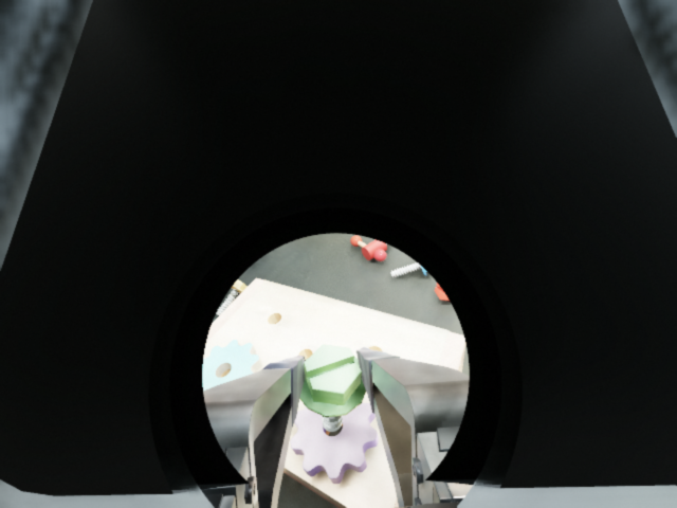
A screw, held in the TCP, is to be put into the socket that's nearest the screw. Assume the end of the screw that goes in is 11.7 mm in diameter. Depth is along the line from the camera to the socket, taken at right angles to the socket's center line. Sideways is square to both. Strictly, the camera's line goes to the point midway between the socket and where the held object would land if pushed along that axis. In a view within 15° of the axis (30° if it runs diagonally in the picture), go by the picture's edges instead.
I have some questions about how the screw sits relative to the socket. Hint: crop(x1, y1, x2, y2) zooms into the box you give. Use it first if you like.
crop(280, 350, 390, 460)
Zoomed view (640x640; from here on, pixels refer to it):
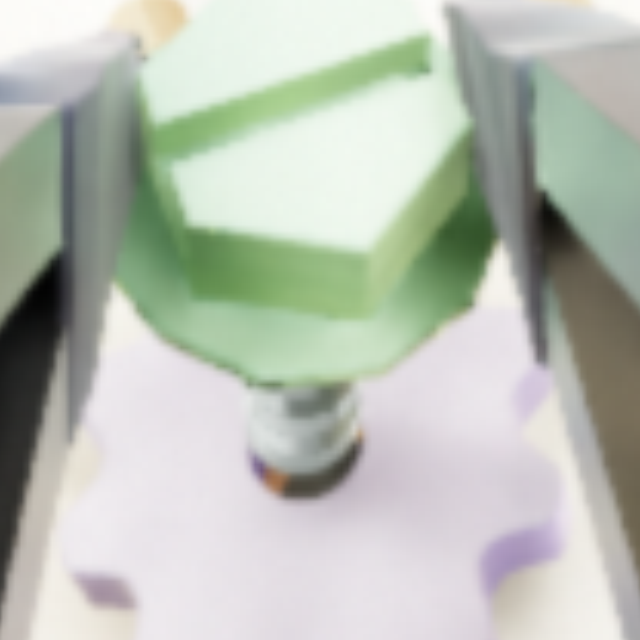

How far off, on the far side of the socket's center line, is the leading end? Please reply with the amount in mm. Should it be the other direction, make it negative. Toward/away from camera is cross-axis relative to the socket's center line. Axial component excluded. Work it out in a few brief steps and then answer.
Leading end at (296, 420), socket at (304, 436)
Gap along the axis ≈ 3.7 mm
Pushed straight in, it lands at (304, 436)
Its miss has a component of 0.1 px closer to the camera
Scale that way ≈ 9.81 px/mm
Offset = 0.1 / 9.81 = 0.0 mm
Answer: 0.0

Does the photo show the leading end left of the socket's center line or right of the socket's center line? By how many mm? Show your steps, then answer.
Leading end at (296, 420), socket at (304, 436)
Gap along the axis ≈ 3.7 mm
Pushed straight in, it lands at (304, 436)
Its miss has a component of 0.4 px left
Scale that way ≈ 10.15 px/mm
Offset = 0.4 / 10.15 = 0.0 mm
Answer: 0.0 mm

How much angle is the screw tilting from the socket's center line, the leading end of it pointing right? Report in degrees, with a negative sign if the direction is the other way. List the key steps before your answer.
Leading end at (296, 420)
50 mm back along its center line: (296, 149)
If it were straight, that would be at (178, 156)
The difference has a component of 109.7 px right
At about 12.23 px/mm, that's 109.7 / 12.23 = 9.0 mm
Its tail end leans asin(9.0 / 50) = 10° that way, so its leading end points left
Answer: -10

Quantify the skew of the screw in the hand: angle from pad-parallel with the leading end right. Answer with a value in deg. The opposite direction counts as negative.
-2
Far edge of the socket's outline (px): (280, 383)
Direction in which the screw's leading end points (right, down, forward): [-0.01, 0.79, 0.61]
